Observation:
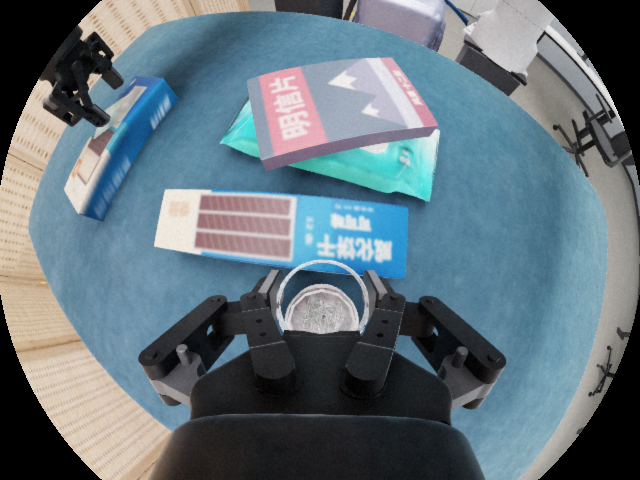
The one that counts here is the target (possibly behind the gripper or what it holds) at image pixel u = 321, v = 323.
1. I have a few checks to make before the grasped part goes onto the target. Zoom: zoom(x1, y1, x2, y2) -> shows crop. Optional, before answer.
zoom(220, 210, 430, 420)
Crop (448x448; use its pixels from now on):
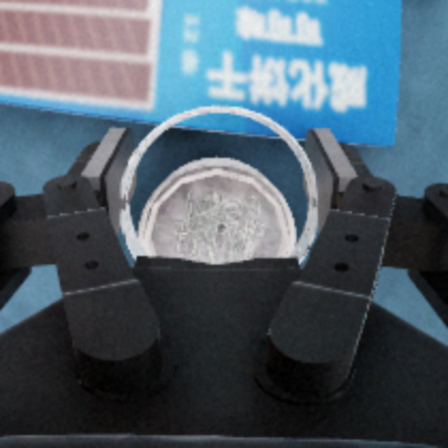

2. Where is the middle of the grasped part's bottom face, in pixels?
(219,202)

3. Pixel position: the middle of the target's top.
(216,242)

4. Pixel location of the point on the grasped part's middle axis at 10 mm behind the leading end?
(219,205)

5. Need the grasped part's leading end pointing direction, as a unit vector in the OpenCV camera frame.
[0.01, 0.19, 0.98]

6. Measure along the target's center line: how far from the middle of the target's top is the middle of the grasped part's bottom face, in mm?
Hard to tell when looking along the axis: about 0 to 16 mm. A look from the side would help.

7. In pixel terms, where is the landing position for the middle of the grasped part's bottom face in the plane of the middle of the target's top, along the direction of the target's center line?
(218,197)

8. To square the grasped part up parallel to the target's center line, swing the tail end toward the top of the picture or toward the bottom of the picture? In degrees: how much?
Down, 2°

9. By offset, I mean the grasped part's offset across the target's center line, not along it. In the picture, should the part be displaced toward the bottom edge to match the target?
Yes

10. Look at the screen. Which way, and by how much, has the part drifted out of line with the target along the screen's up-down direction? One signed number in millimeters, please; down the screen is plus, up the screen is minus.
-16.2 mm

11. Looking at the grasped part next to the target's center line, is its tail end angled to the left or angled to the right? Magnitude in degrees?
0°
